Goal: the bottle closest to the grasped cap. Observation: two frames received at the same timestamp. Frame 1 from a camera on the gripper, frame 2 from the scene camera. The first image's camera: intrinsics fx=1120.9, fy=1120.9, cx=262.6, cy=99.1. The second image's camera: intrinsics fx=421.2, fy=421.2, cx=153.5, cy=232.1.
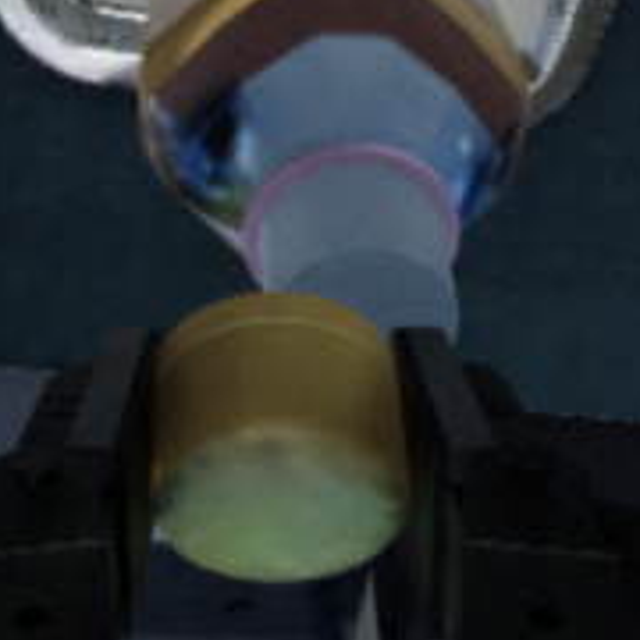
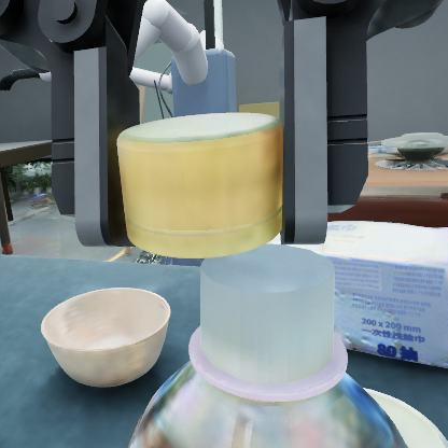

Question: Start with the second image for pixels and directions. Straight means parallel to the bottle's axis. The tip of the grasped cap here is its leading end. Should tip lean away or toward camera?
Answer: toward

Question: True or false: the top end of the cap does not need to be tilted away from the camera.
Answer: False

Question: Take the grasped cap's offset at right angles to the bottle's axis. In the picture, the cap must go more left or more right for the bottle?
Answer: More right

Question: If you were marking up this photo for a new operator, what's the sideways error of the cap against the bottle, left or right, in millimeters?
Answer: Left, 12.6 mm
